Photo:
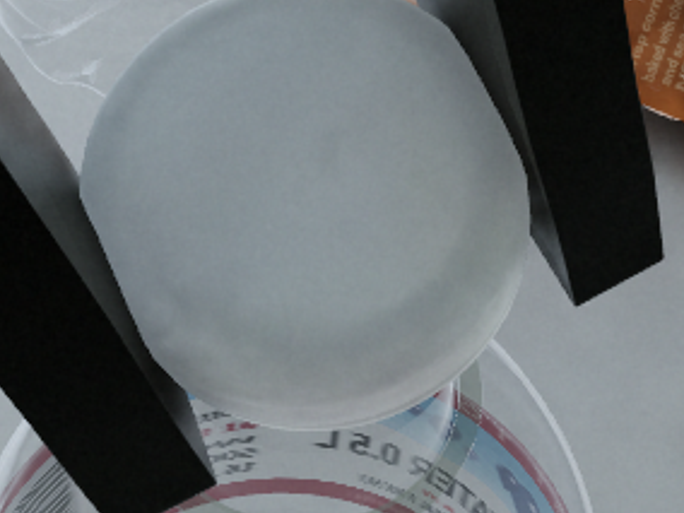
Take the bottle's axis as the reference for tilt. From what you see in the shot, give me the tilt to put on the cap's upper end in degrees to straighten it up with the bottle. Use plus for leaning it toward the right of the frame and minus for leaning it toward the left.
7°
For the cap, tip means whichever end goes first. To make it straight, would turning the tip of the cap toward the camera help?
Yes
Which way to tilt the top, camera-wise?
Away from the camera.
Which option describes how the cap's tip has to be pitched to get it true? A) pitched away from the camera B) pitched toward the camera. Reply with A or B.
B
